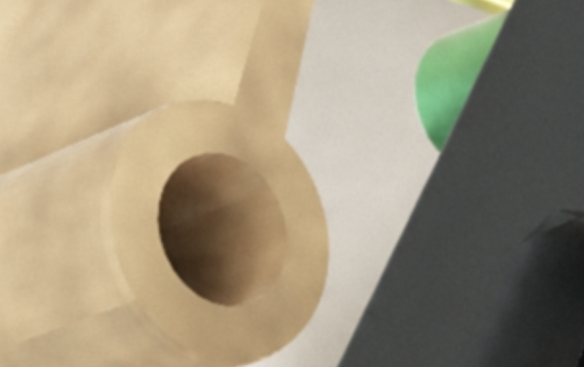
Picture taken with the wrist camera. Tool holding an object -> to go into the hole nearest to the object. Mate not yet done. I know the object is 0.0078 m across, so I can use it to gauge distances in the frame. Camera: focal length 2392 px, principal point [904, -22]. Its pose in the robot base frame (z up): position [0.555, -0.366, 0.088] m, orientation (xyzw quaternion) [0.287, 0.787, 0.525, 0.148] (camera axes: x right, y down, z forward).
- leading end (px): [452, 108]
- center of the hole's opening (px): [224, 228]
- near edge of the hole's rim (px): [164, 252]
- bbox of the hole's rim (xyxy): [158, 152, 286, 306]
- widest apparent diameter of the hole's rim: 157 px
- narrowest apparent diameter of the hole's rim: 123 px
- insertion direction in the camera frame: [-0.79, 0.30, 0.53]
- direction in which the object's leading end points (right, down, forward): [-0.80, 0.28, 0.53]
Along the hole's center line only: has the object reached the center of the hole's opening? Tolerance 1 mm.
no
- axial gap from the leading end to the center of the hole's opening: 18 mm
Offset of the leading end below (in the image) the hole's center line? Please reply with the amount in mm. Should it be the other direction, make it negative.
-2
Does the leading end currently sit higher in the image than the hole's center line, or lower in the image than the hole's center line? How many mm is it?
higher, 2 mm
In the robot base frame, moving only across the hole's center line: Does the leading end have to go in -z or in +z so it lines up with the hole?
+z
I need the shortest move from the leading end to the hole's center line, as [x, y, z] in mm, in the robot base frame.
[0.0, -1.2, 2.6]
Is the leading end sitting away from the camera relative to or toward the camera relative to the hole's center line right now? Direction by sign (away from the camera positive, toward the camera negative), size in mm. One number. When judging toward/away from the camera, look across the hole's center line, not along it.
2
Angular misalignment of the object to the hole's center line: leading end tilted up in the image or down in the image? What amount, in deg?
up, 0.9°
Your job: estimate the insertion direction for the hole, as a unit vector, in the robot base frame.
[1.00, 0.00, 0.00]
